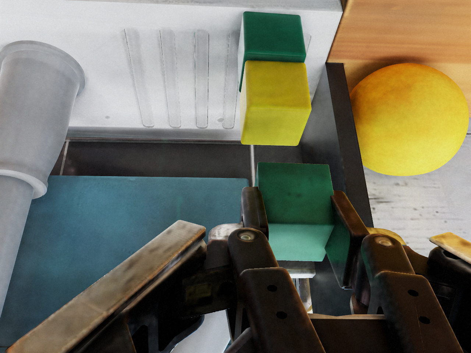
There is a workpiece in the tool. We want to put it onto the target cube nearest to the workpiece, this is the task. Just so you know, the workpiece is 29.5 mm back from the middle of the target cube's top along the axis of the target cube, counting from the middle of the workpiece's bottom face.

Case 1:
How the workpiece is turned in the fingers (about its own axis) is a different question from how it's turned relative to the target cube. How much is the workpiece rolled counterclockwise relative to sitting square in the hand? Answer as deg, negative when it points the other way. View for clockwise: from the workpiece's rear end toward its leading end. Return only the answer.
0
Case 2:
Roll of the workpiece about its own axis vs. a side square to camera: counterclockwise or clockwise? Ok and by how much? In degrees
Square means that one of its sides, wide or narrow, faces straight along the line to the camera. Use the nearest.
12° clockwise
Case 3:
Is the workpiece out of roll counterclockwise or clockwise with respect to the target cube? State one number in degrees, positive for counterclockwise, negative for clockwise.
2
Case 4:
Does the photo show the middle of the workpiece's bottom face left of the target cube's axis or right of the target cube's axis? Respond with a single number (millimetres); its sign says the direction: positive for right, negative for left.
4.0
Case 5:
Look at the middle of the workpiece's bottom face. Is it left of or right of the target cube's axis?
right
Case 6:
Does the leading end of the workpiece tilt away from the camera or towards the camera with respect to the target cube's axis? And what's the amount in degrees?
10° away
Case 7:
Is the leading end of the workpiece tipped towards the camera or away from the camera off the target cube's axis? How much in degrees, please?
10° away
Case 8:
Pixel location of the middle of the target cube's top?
(274, 129)
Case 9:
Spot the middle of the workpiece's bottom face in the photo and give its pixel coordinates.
(288, 184)
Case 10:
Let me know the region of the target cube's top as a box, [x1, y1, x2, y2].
[240, 108, 312, 147]
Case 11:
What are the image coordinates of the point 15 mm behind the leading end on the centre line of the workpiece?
(290, 213)
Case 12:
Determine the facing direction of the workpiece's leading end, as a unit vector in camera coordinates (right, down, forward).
[0.01, -0.78, 0.62]
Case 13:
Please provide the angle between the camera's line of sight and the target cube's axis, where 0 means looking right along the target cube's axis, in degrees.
55
